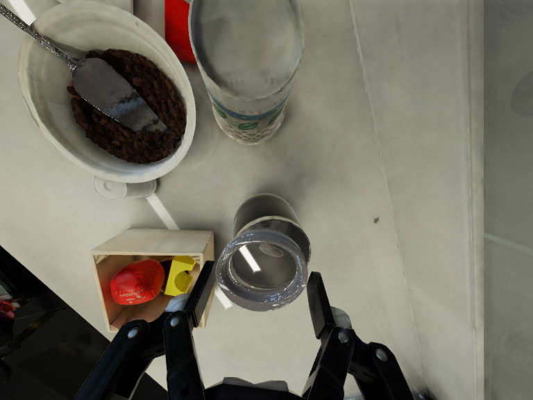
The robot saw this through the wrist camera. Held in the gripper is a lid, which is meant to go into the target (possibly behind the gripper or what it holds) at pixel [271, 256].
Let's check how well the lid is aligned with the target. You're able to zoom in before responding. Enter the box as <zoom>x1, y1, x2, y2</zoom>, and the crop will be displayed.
<zoom>170, 160, 330, 320</zoom>
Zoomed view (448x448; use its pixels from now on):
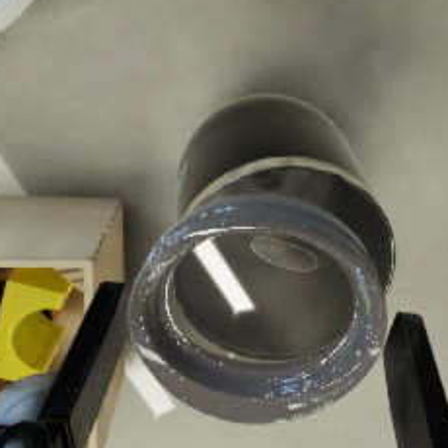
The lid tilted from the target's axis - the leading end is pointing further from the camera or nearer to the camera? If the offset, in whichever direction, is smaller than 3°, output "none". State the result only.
nearer
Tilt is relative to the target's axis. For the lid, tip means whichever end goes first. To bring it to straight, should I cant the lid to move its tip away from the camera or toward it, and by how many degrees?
Tip away from the camera, 6°
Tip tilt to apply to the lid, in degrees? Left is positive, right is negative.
+8°
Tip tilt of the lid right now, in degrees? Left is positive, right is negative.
-8°
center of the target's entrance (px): [285, 269]
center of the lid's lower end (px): [259, 287]
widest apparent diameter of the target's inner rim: 218 px
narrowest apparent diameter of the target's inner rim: 185 px
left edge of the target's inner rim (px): [176, 289]
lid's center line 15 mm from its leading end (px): [257, 325]
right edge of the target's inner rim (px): [392, 250]
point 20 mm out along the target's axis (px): [294, 310]
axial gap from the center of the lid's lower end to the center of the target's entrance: 8.5 mm
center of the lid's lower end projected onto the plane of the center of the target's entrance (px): [258, 271]
